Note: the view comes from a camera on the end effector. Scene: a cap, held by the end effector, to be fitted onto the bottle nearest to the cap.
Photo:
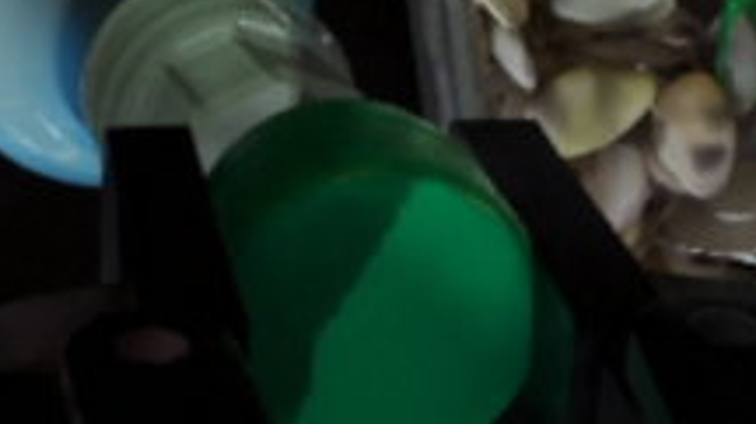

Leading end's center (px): (335, 243)
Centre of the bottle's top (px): (278, 178)
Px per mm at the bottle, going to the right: 10.9
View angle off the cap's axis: 22°
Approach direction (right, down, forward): [-0.16, -0.32, 0.93]
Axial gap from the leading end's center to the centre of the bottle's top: 13 mm
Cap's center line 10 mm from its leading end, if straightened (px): (375, 289)
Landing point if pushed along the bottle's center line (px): (291, 192)

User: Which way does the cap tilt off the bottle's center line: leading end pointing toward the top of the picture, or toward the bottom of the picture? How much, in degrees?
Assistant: 2° down

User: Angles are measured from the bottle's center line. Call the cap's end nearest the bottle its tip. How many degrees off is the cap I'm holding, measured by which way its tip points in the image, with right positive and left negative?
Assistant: 7°

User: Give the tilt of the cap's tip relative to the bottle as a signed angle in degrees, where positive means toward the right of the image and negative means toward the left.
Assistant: +7°

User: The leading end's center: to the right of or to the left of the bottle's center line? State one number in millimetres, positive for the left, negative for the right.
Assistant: -1

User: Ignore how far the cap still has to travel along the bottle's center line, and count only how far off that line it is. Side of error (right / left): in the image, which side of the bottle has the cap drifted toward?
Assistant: Right

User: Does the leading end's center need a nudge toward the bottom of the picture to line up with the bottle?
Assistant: No

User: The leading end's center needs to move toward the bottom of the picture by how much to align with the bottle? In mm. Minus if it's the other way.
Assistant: -1
